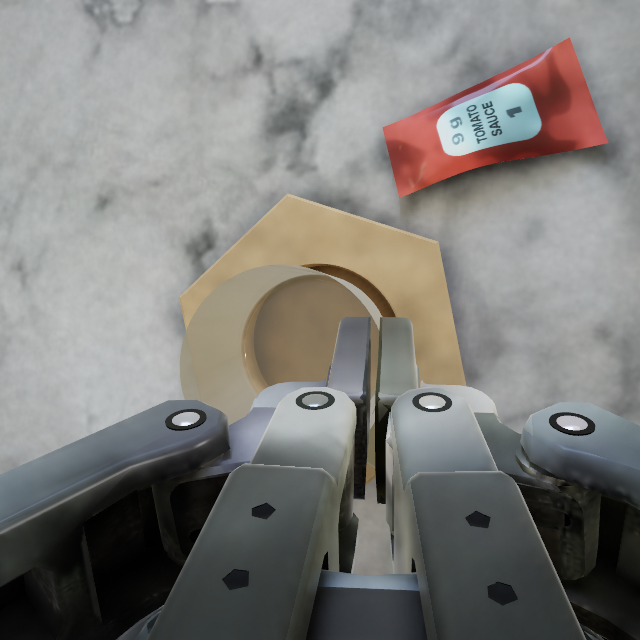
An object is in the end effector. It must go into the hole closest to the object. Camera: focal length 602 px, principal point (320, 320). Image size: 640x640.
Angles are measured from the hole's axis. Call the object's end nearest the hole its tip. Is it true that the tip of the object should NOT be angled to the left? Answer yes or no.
yes
